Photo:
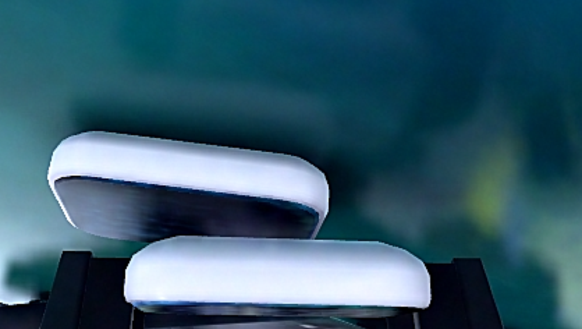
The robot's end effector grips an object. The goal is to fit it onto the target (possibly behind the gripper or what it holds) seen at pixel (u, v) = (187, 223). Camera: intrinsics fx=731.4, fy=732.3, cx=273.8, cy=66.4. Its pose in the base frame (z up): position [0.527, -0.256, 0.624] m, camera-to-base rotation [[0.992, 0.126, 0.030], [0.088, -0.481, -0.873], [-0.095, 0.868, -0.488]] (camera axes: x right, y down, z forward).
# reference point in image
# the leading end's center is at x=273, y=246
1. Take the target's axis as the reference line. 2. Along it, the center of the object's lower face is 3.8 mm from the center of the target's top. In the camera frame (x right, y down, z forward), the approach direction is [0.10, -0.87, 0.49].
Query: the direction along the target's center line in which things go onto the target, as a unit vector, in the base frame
[0.00, 0.00, -1.00]
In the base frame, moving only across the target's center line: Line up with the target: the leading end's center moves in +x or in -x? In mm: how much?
-x, 15.5 mm
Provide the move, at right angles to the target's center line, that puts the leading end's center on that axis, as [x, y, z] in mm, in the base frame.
[-15.5, -4.9, 0.0]
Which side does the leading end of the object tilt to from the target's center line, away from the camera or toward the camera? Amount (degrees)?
Toward, 8 deg
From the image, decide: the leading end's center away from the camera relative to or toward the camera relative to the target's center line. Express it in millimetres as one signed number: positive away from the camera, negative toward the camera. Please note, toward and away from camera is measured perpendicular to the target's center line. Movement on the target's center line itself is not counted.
-5.0
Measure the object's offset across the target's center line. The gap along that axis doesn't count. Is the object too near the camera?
Yes
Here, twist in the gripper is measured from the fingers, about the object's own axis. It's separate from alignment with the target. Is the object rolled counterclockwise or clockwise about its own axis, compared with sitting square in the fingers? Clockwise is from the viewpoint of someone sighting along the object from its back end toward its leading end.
Clockwise
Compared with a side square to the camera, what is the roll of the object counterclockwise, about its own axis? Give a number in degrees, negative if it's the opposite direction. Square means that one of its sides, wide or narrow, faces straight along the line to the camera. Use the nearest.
-6
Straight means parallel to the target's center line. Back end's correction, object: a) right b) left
b
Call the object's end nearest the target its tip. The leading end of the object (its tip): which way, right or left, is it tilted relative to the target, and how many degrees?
Left, 5°
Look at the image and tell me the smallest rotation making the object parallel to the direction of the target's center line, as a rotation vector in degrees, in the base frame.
[-8, -5, 0]
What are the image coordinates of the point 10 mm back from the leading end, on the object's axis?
x=272, y=307
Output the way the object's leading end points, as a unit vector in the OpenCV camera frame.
[0.02, -0.93, 0.36]
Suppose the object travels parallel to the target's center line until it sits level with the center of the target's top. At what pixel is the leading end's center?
x=275, y=225
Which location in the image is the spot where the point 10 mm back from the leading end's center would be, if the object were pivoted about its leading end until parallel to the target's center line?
x=267, y=306
